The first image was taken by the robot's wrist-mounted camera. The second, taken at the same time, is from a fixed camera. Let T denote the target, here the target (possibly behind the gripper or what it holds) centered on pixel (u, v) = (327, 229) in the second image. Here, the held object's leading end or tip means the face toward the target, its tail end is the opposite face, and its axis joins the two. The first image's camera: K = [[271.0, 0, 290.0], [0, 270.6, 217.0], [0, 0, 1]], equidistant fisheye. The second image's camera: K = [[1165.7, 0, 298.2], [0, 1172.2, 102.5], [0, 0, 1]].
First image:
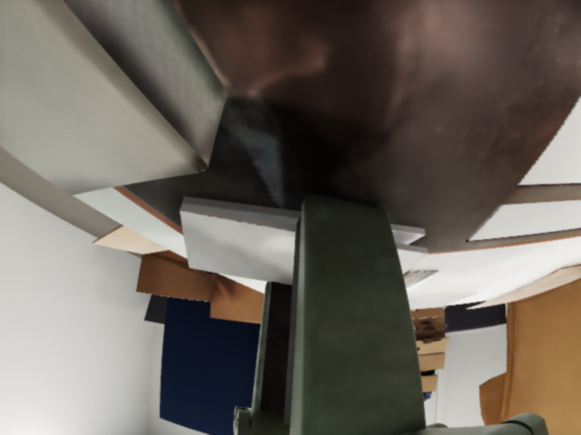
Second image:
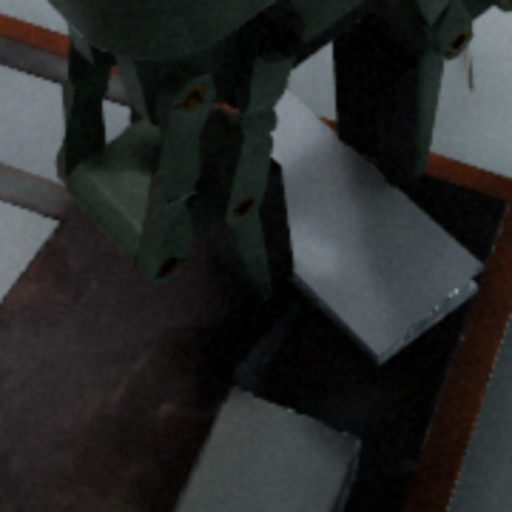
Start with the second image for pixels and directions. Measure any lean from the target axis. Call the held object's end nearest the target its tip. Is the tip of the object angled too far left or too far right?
Too far right
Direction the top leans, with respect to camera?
Toward the camera.
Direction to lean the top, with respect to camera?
Away from the camera.
